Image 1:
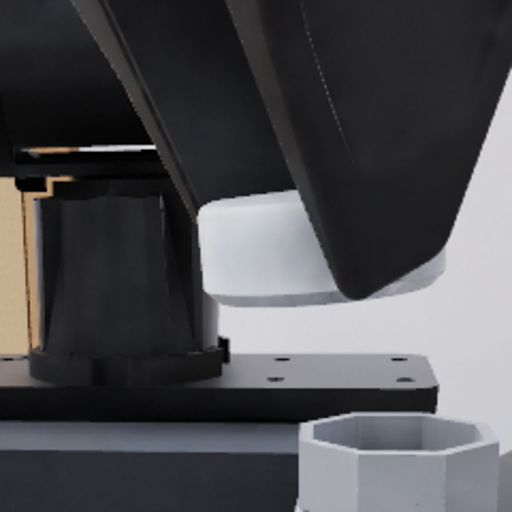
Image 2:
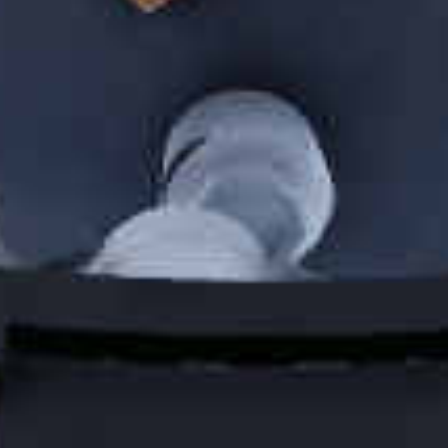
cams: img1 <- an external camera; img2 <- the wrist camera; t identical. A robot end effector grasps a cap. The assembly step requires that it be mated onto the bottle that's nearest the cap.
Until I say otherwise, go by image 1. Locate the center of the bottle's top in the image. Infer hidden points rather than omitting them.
[395, 432]
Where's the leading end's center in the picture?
[324, 291]
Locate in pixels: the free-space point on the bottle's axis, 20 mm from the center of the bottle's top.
[399, 244]
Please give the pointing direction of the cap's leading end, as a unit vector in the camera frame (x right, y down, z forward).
[0.11, 0.97, 0.23]
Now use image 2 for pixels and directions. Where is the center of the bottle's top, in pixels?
[251, 230]
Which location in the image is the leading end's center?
[182, 273]
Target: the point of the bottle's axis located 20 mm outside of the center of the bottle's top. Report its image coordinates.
[260, 277]
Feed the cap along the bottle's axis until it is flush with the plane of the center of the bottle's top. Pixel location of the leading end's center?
[182, 240]
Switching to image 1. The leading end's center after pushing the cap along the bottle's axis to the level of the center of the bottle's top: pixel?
[323, 414]
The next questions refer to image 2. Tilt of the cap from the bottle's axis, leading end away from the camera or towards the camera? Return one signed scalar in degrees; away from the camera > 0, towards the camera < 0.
-4
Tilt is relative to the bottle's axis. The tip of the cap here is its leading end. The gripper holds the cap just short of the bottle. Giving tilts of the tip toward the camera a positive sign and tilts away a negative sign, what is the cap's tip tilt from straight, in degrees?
+4°
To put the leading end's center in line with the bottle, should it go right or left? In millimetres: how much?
12 mm right
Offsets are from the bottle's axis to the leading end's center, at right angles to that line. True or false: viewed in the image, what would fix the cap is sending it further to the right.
True
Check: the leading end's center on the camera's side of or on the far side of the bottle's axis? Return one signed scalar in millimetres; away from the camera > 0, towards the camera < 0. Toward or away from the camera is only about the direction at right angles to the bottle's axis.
1
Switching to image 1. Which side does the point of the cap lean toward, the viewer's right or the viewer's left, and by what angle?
The viewer's right, 4°
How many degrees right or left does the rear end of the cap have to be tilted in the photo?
4° right.
